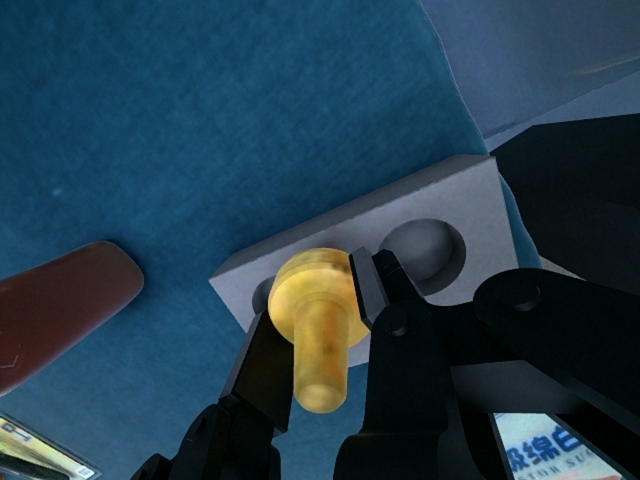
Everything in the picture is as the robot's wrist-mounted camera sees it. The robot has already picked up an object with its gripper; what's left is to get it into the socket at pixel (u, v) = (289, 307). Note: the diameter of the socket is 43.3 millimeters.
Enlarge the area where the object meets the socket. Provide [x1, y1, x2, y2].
[150, 110, 520, 480]
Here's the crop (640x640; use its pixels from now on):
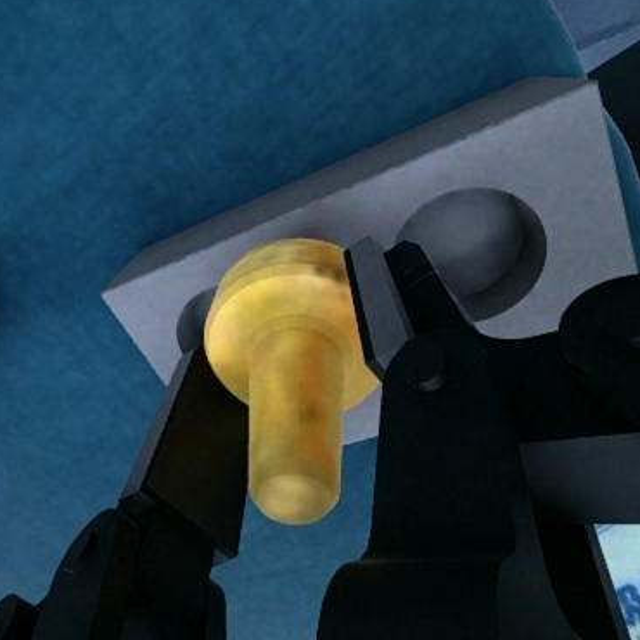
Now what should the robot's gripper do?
Shift the object 14.5 mm left and 30.7 mm to the far side. Then push it straight in.
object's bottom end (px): (300, 313)
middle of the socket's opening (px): (241, 341)
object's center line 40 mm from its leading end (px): (289, 460)
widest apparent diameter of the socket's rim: 132 px
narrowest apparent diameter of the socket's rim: 107 px
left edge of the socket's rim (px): (176, 327)
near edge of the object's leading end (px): (319, 237)
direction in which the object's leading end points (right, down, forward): [0.05, -0.37, 0.93]
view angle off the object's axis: 34.1°
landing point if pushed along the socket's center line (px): (304, 270)
